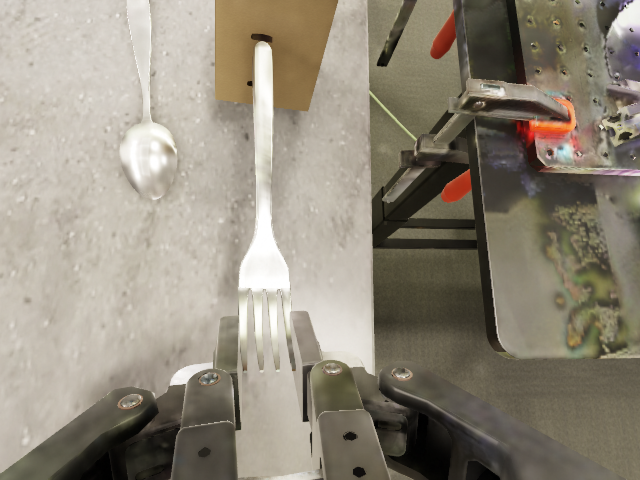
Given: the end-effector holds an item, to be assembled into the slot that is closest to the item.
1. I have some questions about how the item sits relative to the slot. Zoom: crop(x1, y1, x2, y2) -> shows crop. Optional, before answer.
crop(210, 0, 310, 100)
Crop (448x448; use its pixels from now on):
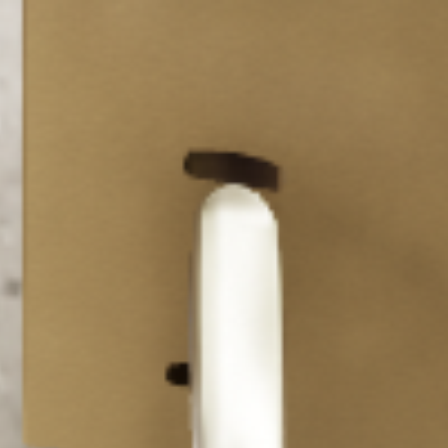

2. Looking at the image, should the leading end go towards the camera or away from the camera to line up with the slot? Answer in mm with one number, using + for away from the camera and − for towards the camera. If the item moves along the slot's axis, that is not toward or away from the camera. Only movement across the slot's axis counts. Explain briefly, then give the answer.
Leading end at [236, 192], slot at [235, 168]
Gap along the axis ≈ 6.5 mm
Pushed straight in, it lands at [237, 158]
Its miss has a component of 10.6 px towards the camera
Scale that way ≈ 6.9 px/mm
Offset = 10.6 / 6.9 = 1.5 mm
Answer: +1.5
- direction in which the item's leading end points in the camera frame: [-0.07, -0.89, 0.46]
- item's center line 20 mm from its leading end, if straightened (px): [234, 301]
